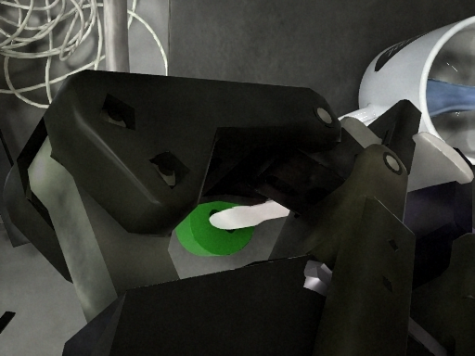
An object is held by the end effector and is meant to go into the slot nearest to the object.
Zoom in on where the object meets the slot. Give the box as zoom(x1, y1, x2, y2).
zoom(160, 170, 260, 270)
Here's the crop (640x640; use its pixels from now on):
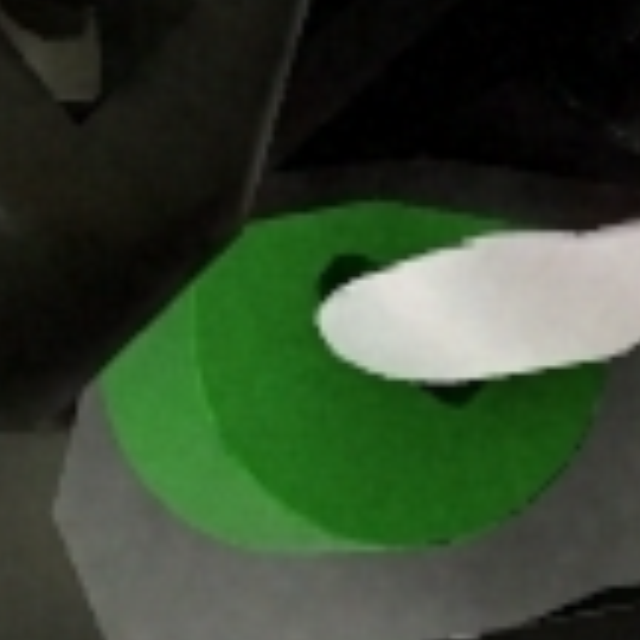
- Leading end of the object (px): [342, 346]
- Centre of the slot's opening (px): [404, 326]
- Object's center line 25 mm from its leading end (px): [414, 326]
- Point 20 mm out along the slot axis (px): [463, 310]
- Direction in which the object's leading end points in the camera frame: [-0.31, 0.16, 0.94]
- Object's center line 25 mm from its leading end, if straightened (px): [413, 327]
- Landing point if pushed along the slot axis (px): [336, 348]

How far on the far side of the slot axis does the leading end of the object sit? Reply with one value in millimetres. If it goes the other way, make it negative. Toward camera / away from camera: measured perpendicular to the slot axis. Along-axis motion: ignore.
-7.5

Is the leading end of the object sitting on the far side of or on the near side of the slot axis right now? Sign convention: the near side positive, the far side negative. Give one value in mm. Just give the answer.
7.5
